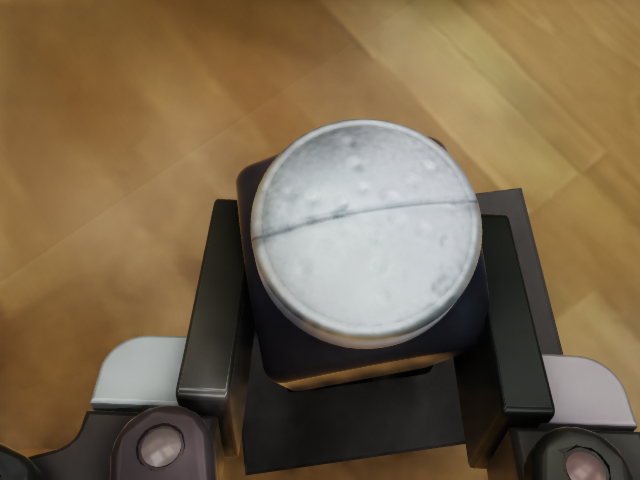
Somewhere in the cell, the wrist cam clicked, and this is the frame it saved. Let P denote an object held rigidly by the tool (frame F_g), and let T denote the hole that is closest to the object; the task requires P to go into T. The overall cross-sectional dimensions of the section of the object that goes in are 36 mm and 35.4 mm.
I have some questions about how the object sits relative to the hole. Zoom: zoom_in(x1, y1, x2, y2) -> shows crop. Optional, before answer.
zoom_in(120, 90, 510, 480)
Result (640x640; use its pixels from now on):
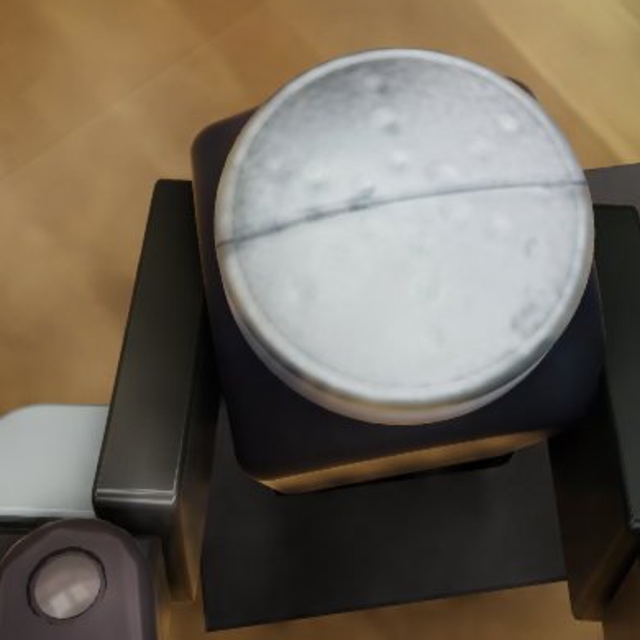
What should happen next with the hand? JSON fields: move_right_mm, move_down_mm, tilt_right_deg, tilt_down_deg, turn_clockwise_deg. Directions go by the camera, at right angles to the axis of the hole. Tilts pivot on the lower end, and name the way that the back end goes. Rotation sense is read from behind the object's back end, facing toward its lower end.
{"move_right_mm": 0.6, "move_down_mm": -1.6, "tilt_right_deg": -1, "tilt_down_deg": -1, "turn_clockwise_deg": 3}
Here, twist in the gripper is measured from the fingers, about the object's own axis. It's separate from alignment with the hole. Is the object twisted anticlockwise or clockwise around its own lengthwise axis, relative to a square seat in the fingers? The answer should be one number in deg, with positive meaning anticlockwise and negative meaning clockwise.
13
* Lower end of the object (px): [373, 353]
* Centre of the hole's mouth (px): [373, 358]
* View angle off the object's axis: 10°
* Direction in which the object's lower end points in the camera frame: [-0.02, 0.27, 0.96]
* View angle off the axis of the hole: 11°
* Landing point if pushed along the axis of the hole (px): [369, 367]
